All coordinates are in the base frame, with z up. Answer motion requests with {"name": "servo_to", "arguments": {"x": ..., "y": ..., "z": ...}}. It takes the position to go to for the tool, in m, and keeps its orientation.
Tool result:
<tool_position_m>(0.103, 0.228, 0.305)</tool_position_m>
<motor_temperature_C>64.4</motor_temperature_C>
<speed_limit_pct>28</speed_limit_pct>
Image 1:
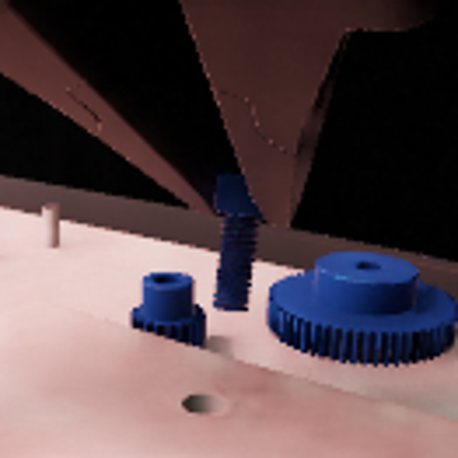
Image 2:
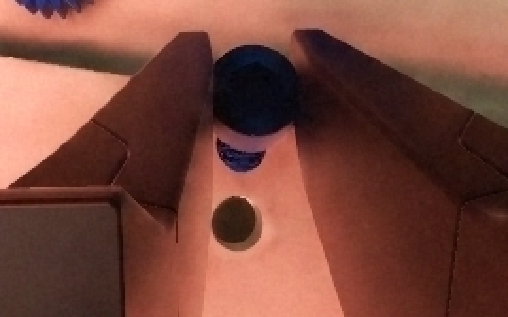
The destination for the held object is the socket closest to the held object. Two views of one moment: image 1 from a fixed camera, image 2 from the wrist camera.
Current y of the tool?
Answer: 0.228 m
